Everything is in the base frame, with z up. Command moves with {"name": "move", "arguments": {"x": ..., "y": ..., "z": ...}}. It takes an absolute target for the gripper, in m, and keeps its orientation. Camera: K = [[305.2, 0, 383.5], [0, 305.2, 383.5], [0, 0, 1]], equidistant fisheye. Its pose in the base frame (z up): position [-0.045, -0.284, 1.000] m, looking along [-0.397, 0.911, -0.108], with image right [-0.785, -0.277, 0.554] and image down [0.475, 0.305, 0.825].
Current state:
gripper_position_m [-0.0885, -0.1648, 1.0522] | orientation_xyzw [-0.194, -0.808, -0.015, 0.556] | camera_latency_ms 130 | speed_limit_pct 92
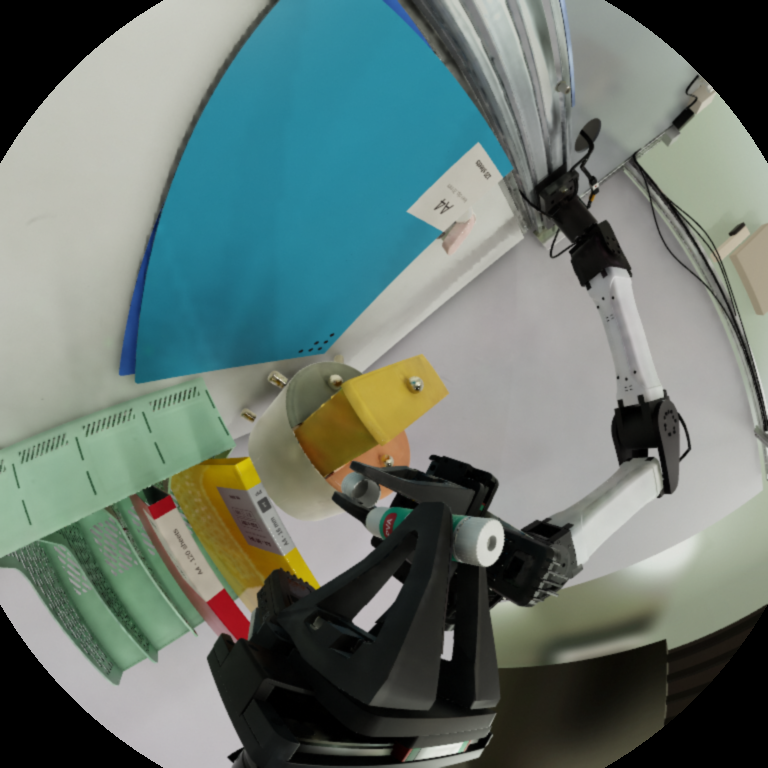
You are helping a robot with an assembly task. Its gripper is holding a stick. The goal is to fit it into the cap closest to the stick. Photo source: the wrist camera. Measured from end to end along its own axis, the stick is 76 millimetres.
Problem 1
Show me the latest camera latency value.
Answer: 130 ms
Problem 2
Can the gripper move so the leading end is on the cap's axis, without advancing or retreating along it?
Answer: {"name": "move", "arguments": {"x": -0.0948, "y": -0.1673, "z": 1.0442}}
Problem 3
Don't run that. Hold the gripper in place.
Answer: {"name": "move", "arguments": {"x": -0.0885, "y": -0.1648, "z": 1.0522}}
